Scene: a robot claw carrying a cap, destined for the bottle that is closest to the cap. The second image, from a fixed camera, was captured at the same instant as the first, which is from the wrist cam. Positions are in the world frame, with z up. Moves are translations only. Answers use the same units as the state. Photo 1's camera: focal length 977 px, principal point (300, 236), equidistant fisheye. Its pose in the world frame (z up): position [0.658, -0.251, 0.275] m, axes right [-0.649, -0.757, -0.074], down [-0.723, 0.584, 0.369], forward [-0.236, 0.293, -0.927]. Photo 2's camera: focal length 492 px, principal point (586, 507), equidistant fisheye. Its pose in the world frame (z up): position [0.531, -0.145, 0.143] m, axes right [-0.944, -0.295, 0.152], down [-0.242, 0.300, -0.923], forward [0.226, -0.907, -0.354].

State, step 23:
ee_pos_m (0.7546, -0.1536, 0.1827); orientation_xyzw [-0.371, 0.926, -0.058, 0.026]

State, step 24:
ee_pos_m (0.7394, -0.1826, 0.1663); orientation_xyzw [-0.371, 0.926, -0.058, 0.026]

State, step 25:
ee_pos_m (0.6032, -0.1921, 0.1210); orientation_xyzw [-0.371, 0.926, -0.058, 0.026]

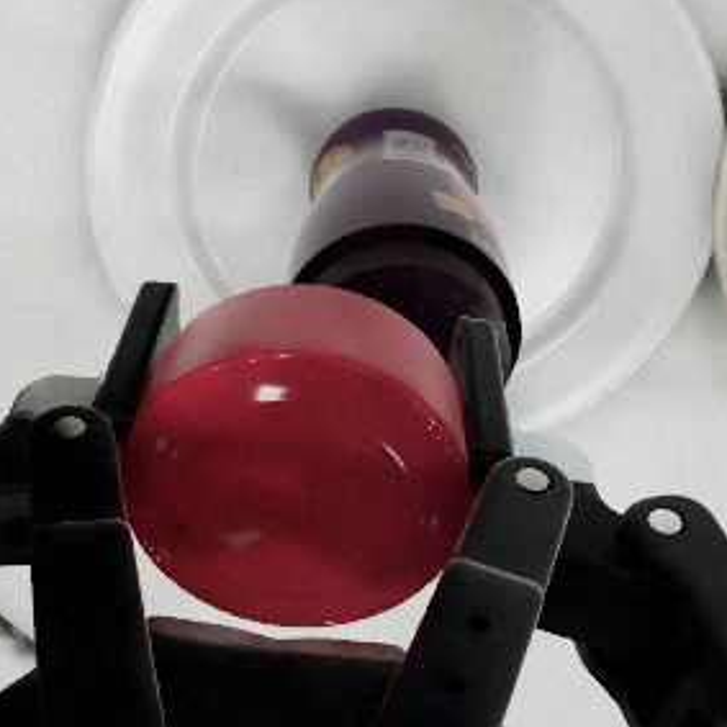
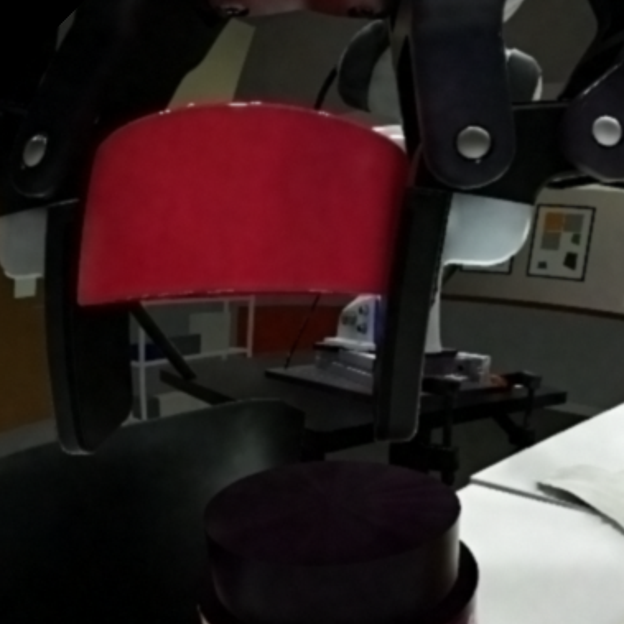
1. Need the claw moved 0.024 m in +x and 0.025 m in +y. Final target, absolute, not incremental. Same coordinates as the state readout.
(0.6272, -0.1671, 0.1210)
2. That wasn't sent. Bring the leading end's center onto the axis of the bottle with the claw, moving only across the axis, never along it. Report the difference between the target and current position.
(-0.0155, -0.0081, 0.0000)
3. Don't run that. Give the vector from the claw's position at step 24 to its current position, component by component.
(-0.1362, -0.0095, -0.0453)
